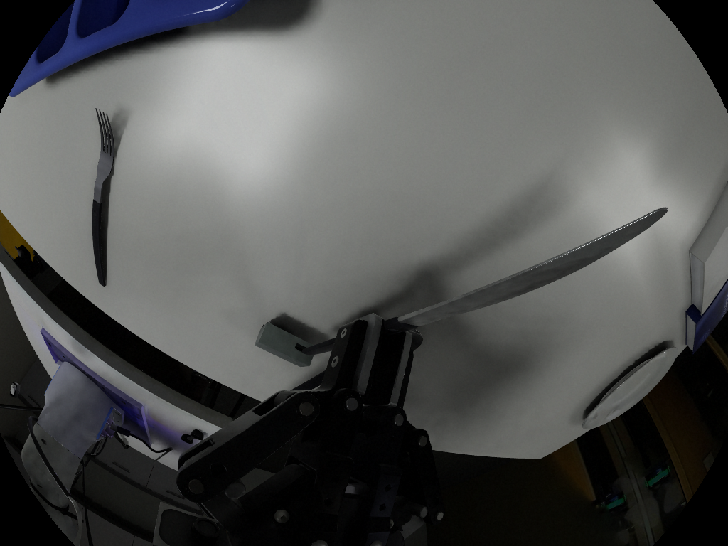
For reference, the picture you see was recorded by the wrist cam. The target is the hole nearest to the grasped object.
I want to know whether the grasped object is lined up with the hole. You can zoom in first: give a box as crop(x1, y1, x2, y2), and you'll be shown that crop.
crop(270, 300, 370, 400)
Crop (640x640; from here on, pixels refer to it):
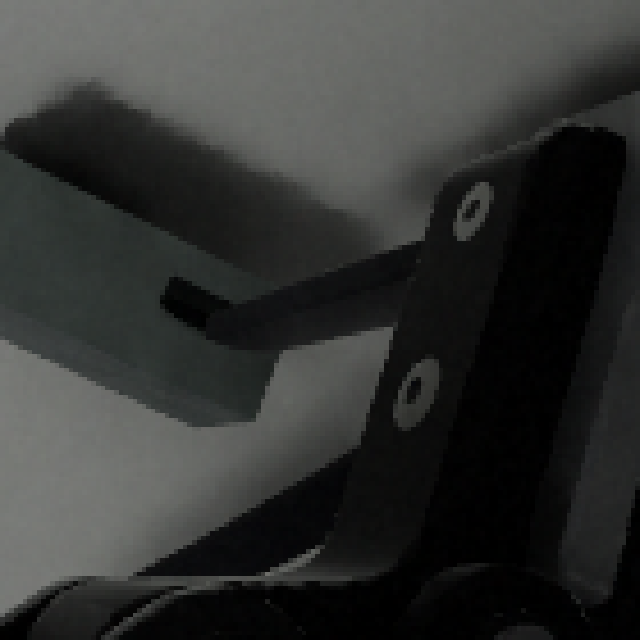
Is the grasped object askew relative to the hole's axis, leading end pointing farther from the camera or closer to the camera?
closer
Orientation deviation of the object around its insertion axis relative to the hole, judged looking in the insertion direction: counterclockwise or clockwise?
counterclockwise
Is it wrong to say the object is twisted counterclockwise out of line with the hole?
No
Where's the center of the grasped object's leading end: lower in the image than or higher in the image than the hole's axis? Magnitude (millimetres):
lower, 4 mm
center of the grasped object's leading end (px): (238, 335)
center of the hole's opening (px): (206, 311)
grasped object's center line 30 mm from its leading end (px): (349, 306)
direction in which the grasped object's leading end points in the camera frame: [-0.57, 0.35, 0.75]
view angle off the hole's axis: 18.4 deg
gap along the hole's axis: 9 mm
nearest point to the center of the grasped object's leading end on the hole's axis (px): (228, 304)
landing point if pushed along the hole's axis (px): (215, 341)
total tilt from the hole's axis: 4.9 deg
